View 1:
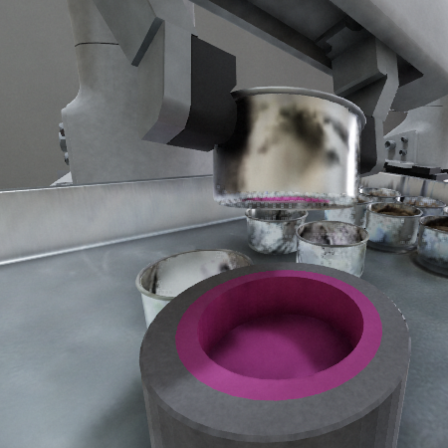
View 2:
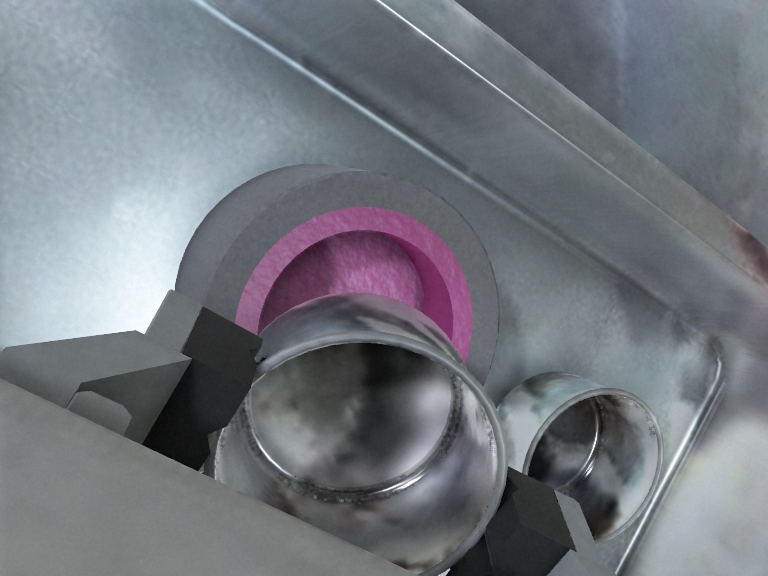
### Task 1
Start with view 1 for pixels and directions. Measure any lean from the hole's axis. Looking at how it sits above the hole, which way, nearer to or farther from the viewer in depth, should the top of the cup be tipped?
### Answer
Toward the viewer

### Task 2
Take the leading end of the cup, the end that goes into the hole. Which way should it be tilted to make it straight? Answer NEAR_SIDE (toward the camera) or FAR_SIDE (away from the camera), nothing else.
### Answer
FAR_SIDE

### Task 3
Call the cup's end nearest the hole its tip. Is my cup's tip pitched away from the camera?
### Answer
No.

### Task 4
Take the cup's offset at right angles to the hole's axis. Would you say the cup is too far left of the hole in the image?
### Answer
No

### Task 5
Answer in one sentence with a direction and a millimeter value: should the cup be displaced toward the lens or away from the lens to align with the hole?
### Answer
It should be displaced 12 mm toward the lens.

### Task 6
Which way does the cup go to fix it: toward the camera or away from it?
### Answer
Toward the camera, 12 mm.

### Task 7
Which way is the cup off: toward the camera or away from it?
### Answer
Away from the camera, 12 mm.
